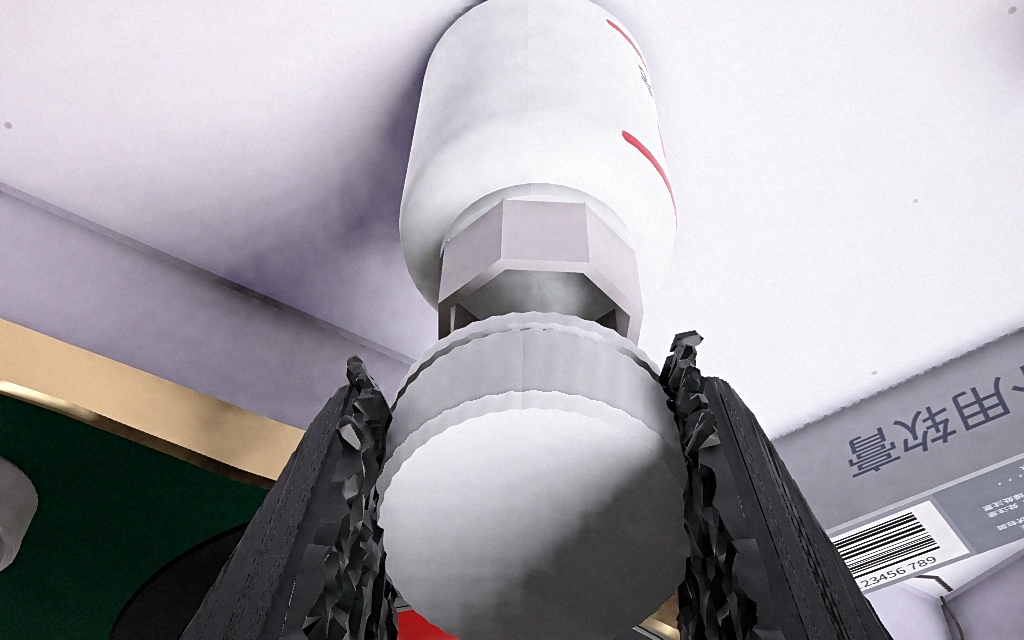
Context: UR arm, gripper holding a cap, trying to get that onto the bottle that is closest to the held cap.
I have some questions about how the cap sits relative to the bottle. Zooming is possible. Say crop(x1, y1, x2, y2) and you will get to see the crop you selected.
crop(290, 140, 790, 640)
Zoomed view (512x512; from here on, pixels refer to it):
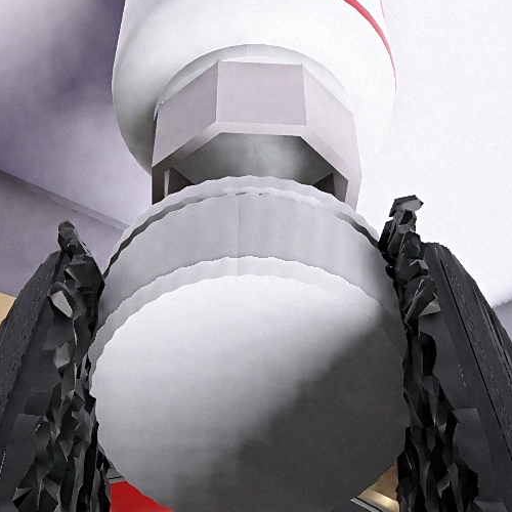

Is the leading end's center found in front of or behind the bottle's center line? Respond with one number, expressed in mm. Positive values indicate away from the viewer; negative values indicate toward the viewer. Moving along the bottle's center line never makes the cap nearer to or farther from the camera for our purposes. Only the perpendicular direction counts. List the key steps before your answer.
Leading end at (250, 307), bottle at (254, 204)
Gap along the axis ≈ 15.5 mm
Pushed straight on, it lands at (250, 202)
Its miss has a component of 2.5 px toward the viewer
Scale that way ≈ 6.66 px/mm
Offset = 2.5 / 6.66 = 0.4 mm
=> -0.4

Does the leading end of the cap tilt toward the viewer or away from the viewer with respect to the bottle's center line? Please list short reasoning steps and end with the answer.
If it were straight, the cap would be seen about 48° from end-on
It's seen about 35° from end-on
Its rear end leans 48 - 35 = 13° toward the viewer, so its leading end points away from the viewer
=> Away

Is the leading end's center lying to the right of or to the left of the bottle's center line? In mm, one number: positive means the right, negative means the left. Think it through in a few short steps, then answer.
Leading end at (250, 307), bottle at (254, 204)
Gap along the axis ≈ 15.5 mm
Pushed straight on, it lands at (250, 202)
Its miss has a component of 4.2 px to the left
Scale that way ≈ 9.01 px/mm
Offset = 4.2 / 9.01 = 0.5 mm
=> -0.5

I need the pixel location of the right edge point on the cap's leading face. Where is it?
(402, 307)

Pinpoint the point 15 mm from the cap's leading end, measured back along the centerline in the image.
(250, 408)

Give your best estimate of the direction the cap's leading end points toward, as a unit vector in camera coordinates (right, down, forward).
[0.02, -0.46, 0.89]

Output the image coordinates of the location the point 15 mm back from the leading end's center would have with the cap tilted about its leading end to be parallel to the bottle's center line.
(250, 437)

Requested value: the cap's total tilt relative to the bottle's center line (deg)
14°
